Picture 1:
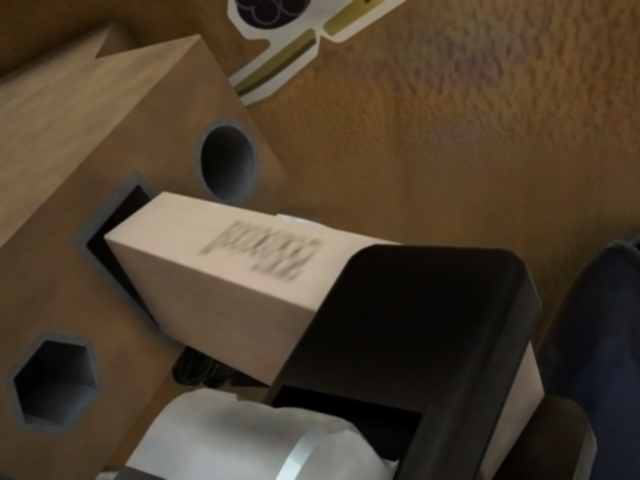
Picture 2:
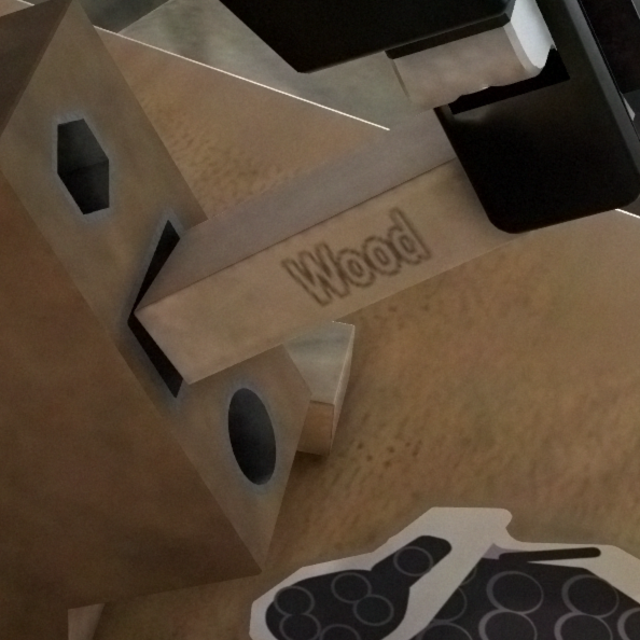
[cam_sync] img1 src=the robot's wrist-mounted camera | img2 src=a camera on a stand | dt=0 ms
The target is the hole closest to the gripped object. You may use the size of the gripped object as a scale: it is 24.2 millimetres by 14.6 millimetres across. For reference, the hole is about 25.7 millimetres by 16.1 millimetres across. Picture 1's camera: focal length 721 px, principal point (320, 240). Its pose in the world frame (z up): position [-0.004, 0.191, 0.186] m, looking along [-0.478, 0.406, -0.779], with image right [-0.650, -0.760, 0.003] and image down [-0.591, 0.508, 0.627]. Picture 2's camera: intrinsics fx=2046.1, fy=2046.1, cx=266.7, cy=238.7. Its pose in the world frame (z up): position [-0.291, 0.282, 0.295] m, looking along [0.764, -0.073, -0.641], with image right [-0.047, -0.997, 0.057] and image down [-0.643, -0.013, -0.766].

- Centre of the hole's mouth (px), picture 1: (152, 261)
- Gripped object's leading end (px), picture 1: (163, 263)
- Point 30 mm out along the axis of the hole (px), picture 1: (266, 267)
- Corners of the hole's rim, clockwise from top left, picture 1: (138, 183), (209, 275), (166, 335), (85, 245)
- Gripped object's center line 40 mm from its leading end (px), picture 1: (302, 313)
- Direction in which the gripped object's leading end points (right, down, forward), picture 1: [-0.68, -0.16, 0.71]
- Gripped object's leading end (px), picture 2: (186, 306)
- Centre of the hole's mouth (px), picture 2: (171, 307)
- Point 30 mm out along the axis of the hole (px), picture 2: (342, 264)
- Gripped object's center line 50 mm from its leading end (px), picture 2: (447, 183)
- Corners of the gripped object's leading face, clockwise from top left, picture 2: (184, 230), (236, 300), (187, 386), (131, 313)
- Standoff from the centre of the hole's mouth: 3 mm
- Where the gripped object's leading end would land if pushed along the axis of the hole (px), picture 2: (171, 310)
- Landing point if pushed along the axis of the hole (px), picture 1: (154, 263)
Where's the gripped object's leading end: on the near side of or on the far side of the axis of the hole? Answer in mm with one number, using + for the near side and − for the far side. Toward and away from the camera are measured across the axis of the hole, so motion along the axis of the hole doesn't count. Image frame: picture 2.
0
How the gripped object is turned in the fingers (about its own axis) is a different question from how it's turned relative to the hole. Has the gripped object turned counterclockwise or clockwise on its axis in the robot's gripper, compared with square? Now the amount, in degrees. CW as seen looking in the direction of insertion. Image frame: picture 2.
Clockwise, 7°
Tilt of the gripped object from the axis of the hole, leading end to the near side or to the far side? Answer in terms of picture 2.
Far side
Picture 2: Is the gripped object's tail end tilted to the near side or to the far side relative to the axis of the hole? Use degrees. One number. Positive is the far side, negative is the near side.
-7
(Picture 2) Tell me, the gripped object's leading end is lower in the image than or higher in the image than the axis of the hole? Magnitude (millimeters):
0 mm
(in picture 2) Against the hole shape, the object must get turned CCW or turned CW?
CCW
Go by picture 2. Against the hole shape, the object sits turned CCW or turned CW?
CW
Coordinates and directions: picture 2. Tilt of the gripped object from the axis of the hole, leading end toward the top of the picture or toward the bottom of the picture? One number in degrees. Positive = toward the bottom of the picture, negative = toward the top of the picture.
+9
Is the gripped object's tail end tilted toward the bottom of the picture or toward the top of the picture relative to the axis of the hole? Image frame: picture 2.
Up
